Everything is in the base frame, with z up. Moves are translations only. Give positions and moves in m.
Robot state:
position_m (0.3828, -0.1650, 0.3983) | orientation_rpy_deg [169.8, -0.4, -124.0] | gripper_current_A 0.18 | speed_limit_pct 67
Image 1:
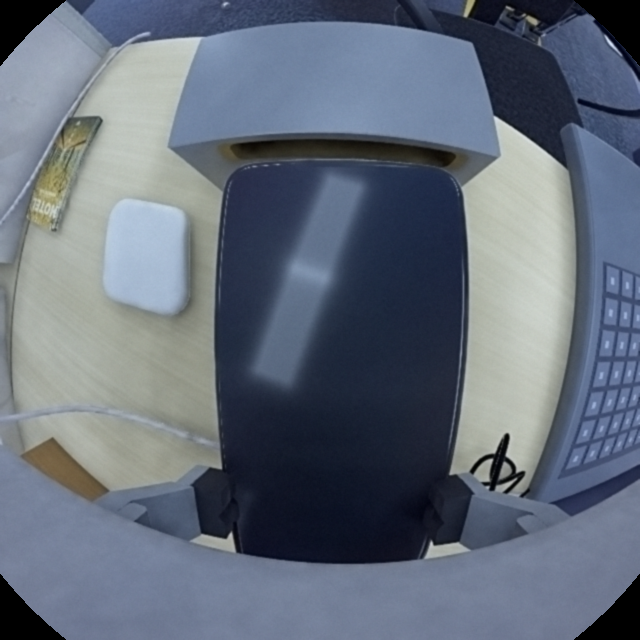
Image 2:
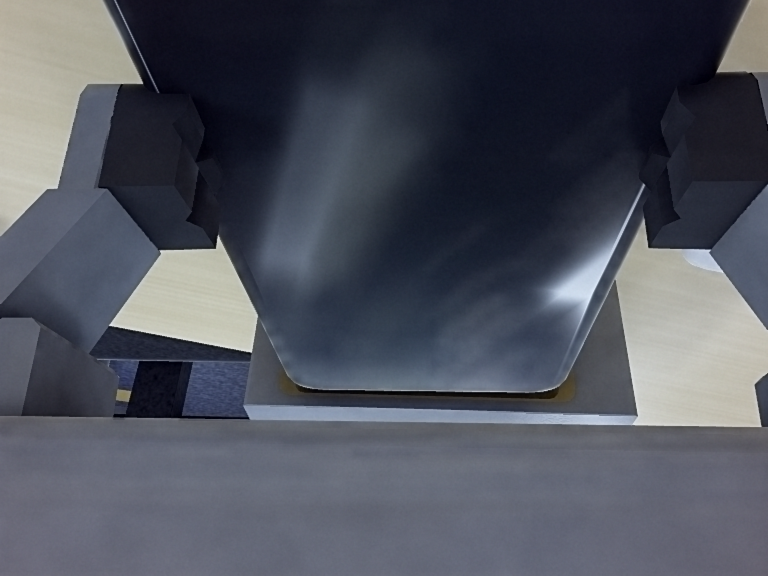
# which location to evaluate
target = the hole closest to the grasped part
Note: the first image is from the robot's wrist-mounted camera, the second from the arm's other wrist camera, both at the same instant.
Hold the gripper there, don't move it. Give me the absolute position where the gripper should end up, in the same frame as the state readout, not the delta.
(0.3828, -0.1650, 0.3983)
